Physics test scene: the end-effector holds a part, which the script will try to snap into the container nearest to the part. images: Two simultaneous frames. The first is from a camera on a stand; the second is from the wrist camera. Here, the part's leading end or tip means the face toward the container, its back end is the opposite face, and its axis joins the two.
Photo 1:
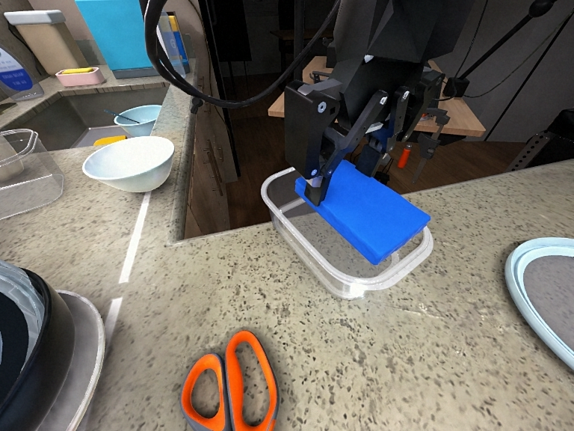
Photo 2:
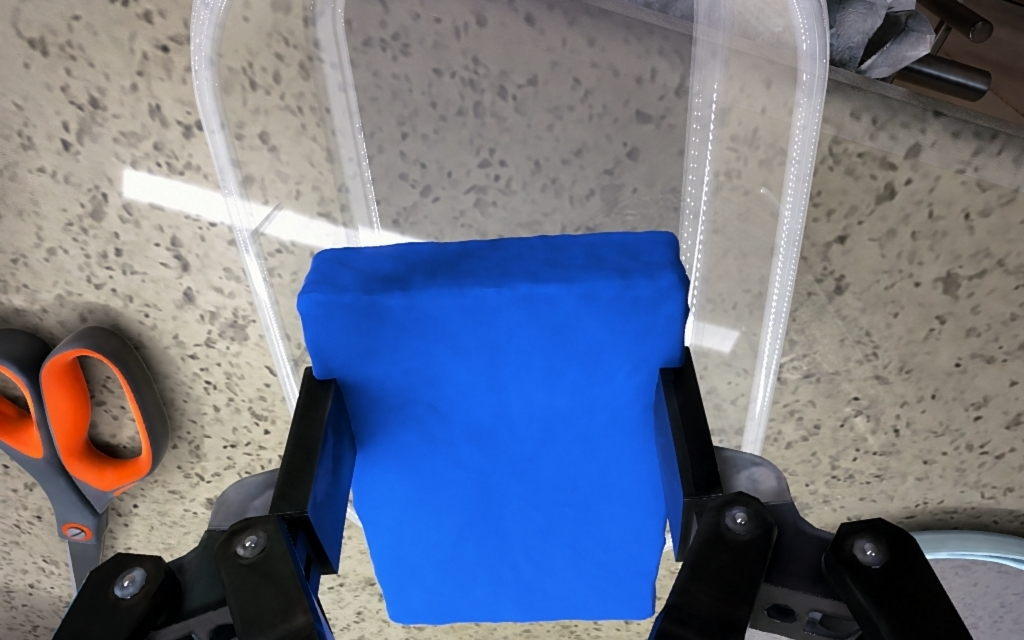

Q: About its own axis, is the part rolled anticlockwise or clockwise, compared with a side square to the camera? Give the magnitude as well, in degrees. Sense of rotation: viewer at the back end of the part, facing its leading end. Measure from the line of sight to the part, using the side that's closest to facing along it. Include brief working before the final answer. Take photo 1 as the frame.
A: Across its leading end, its midline runs from [318, 179] to [401, 247]
Square to the camera, that would run from [302, 192] to [413, 227]
So it's rolled about 31° clockwise
Answer: 31° clockwise
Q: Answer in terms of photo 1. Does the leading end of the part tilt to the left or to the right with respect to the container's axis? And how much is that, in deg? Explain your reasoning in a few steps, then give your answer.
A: Leading end at [354, 208]
10 mm back along its center line: [356, 201]
If it were straight, that would be at [356, 201]
The difference has a component of 0.4 px to the right
At about 1.05 px/mm, that's 0.4 / 1.05 = 0.4 mm
Its back end leans asin(0.4 / 10) = 2° that way, so its leading end points to the left
Answer: 2° left
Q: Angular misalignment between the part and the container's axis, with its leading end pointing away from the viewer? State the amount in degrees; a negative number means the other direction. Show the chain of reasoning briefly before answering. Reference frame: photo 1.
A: If it were straight, the part would be seen about 48° from end-on
It's seen about 48° from end-on
Its back end leans 48 - 48 = 0°
Answer: 0
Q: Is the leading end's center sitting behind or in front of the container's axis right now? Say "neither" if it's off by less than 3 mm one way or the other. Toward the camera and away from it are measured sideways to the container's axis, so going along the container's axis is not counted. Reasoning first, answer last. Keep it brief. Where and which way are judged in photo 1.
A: Photo 1: leading end at [354, 208], container at [336, 204]
Photo 2: leading end at [510, 434], container at [517, 315]
Let g be the gap along the axis, d the offset away from photo 1's camera, and s the offset to the right in photo 1
s ≈ 18.7 mm
In photo 1 it looks -0.7 mm out along the axis: 0.74 g + 0.67 d - 0.03 s = -0.7
In photo 2 it looks 29.0 mm out along the axis: 0.58 g - 0.56 d + 0.59 s = 29.0
Solving: g = 14.9 mm, d = -16.7 mm
Answer: in front
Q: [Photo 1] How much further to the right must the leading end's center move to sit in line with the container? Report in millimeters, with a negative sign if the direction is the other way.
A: -18.7
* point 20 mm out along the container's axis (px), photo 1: [339, 191]
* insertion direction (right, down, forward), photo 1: [0.02, 0.70, 0.72]
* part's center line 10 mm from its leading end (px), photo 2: [509, 465]
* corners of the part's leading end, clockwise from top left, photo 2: [310, 239], [680, 225], [651, 570], [396, 573]
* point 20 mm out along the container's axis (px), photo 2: [513, 368]
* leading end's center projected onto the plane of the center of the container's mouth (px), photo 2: [513, 393]
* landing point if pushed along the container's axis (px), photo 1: [351, 218]
